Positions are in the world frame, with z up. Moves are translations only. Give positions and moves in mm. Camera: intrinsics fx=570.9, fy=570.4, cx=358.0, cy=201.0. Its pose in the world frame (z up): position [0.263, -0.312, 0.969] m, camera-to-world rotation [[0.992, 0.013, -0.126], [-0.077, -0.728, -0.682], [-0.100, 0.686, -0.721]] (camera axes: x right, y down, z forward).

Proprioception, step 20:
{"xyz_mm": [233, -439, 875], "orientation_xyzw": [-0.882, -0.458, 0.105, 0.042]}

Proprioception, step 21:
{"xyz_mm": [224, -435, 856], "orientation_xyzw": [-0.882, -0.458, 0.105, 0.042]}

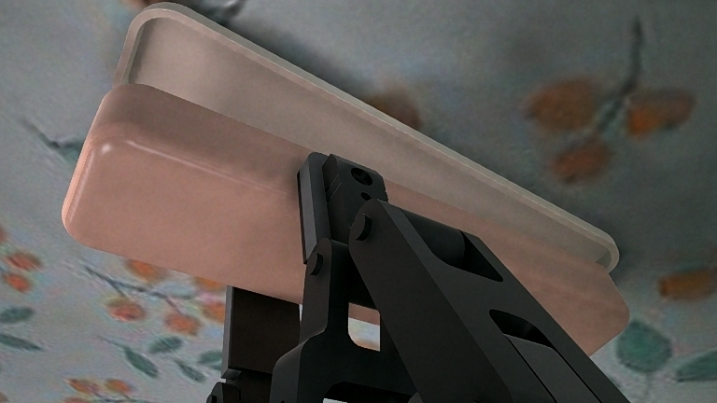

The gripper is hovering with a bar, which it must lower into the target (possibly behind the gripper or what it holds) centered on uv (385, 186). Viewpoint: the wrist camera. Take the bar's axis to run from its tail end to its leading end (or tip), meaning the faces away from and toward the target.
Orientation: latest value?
[-0.882, -0.458, 0.105, 0.042]
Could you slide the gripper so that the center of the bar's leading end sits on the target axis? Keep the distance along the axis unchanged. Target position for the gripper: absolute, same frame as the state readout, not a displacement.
[223, -432, 856]
